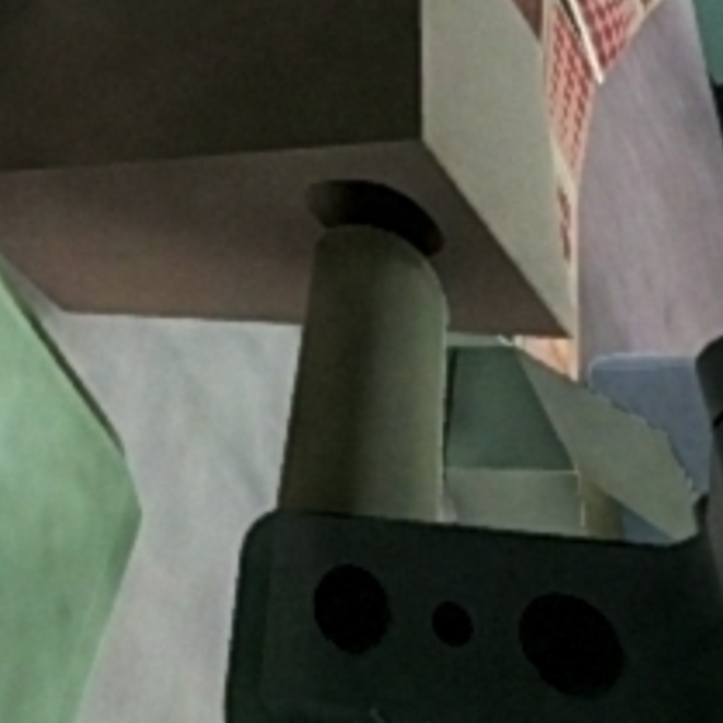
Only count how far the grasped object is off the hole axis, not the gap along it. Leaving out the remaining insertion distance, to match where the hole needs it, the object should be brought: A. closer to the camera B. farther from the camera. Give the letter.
A
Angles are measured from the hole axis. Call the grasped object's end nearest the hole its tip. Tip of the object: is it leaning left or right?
Right.
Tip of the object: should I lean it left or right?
Left.
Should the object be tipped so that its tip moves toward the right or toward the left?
Its tip should move toward the left.
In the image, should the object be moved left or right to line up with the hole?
Left
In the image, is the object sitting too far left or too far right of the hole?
Right
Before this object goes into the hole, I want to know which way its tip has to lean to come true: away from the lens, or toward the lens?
Toward the lens
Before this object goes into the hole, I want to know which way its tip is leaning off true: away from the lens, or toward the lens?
Away from the lens
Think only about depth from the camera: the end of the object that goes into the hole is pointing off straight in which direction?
Away from the camera
